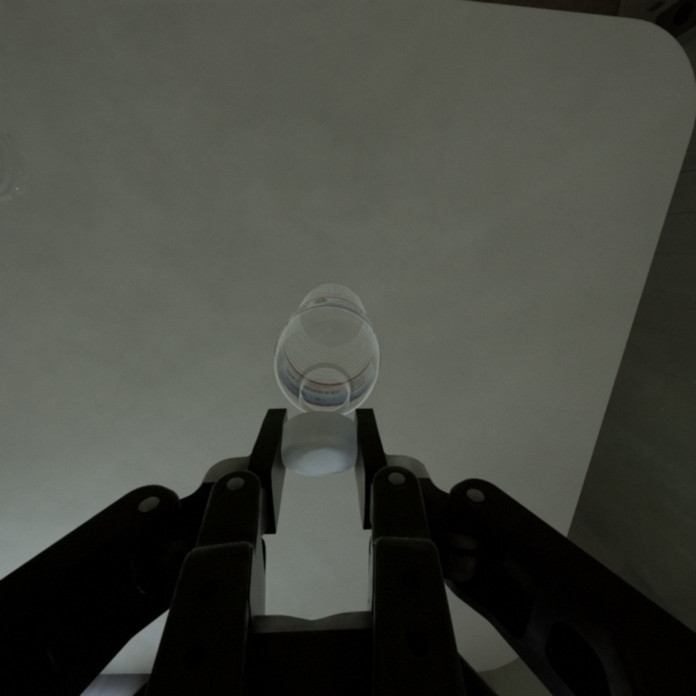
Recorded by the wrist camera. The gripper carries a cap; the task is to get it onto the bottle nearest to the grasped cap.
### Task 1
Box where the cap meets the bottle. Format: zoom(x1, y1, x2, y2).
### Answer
zoom(240, 340, 390, 490)
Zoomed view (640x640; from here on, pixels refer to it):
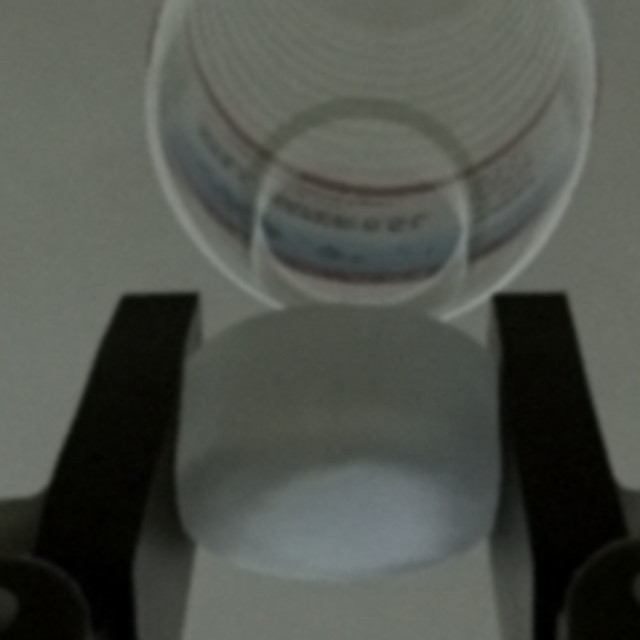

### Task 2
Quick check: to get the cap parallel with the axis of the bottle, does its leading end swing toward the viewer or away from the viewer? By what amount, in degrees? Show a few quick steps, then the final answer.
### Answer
If it were straight, the cap would be seen about 31° from end-on
It's seen about 60° from end-on
Its tail end leans 60 - 31 = 29° away from the viewer, so its leading end points toward the viewer
=> away, 29°

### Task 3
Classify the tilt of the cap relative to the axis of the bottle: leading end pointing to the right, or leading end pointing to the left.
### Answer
left

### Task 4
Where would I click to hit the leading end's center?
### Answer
(343, 390)

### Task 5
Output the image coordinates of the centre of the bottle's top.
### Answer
(359, 259)

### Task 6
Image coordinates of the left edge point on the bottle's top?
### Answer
(249, 252)

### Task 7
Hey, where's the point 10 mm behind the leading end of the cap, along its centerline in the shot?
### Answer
(340, 499)

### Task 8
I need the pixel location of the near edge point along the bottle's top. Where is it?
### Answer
(367, 157)

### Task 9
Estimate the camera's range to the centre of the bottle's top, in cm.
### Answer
14.9 cm

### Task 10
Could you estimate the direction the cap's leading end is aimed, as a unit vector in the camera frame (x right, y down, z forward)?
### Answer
[-0.03, -0.72, 0.69]

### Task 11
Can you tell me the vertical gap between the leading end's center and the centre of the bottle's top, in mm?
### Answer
25.0 mm

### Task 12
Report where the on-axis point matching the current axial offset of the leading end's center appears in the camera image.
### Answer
(350, 388)

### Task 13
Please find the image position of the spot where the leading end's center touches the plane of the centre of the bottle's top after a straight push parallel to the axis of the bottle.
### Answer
(353, 260)
